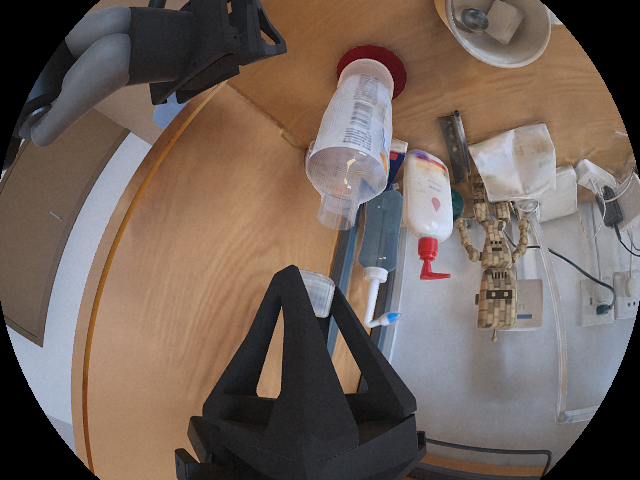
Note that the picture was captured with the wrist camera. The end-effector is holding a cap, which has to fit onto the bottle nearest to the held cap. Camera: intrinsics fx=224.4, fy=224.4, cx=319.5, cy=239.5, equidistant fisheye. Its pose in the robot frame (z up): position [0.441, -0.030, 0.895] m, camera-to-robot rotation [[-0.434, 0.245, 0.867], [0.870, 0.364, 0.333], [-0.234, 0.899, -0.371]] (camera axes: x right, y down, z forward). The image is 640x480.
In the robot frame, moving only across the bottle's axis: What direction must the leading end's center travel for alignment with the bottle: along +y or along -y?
+y

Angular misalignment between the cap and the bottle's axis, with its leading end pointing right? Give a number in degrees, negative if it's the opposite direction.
-1

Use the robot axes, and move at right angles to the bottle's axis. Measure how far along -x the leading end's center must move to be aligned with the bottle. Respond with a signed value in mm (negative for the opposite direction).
-6.0

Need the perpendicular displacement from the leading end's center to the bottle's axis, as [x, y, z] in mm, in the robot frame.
[6.0, 10.0, 0.0]

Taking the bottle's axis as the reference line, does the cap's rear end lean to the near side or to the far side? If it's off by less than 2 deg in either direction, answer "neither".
neither

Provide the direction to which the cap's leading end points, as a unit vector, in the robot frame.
[0.01, -0.01, -1.00]

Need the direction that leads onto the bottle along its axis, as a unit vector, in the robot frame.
[0.00, 0.00, -1.00]

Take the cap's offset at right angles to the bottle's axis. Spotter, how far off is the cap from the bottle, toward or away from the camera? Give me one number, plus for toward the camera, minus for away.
+9.3 mm

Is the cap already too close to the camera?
Yes
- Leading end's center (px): (308, 276)
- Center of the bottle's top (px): (335, 221)
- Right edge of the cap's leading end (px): (333, 282)
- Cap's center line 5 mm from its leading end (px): (306, 285)
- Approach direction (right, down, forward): [0.23, -0.90, 0.37]
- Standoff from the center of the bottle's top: 39.8 mm
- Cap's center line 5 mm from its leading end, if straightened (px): (306, 285)
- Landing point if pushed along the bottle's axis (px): (325, 211)
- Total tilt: 1 deg
